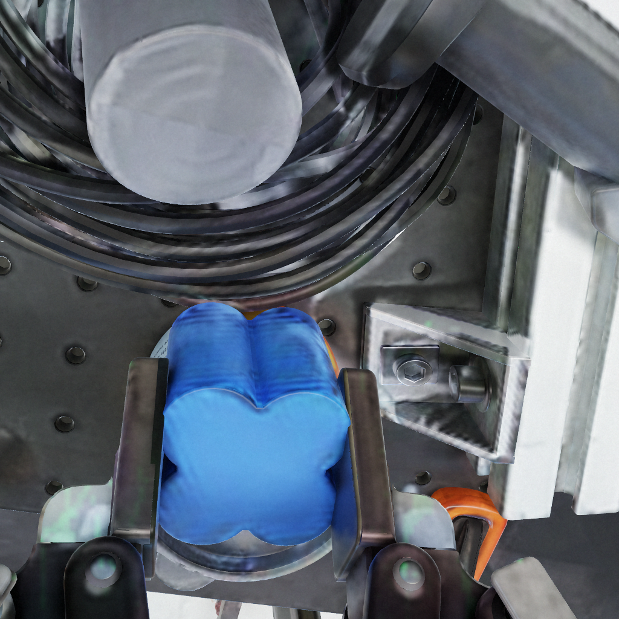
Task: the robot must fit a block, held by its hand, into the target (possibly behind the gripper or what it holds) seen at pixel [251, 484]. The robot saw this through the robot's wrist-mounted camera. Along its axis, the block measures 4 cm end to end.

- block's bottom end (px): (243, 373)
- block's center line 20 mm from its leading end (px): (247, 416)
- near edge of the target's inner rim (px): (241, 388)
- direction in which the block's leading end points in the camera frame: [-0.13, -0.40, 0.91]
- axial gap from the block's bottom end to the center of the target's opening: 1.2 mm
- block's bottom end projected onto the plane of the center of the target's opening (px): (243, 371)
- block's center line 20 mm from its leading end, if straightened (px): (248, 415)

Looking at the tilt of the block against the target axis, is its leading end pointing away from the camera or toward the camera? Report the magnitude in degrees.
toward, 0.7°

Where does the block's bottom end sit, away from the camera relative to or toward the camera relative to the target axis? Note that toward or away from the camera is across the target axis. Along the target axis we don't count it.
toward

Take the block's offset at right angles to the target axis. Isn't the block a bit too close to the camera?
Yes
